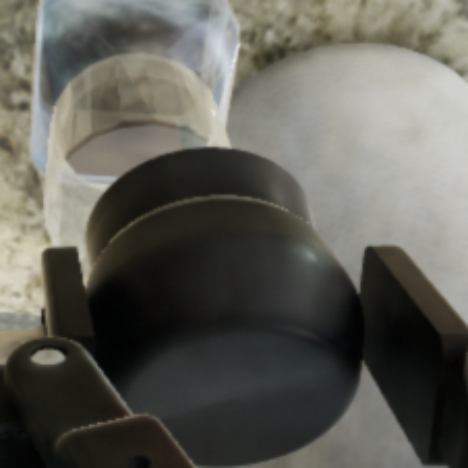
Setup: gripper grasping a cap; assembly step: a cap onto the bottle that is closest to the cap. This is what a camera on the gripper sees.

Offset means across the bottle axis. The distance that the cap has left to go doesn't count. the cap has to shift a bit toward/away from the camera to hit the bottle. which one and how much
toward, 3.1 mm
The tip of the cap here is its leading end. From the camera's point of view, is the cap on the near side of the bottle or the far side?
The far side.
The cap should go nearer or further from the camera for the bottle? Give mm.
Nearer, 3.1 mm.
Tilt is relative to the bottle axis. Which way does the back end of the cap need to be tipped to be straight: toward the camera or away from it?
The back end needs to be tipped toward the camera.
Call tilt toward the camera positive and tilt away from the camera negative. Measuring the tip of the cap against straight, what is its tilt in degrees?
+11°
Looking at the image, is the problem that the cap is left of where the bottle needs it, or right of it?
It's right of it.
